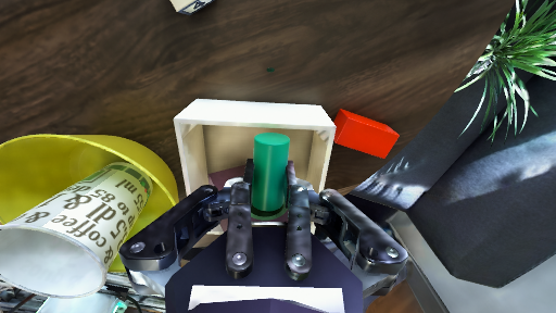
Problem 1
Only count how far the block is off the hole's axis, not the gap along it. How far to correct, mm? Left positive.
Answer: 1.9 mm
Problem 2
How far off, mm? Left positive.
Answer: -1.9 mm
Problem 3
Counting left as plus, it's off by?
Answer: -1.9 mm
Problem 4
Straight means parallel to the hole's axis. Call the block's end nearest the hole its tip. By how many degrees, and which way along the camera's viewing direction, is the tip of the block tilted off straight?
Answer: 5° toward the camera
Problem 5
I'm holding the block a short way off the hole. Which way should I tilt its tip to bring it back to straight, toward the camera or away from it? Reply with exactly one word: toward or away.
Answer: away
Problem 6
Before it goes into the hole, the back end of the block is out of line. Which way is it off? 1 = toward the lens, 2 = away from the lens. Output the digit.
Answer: 2
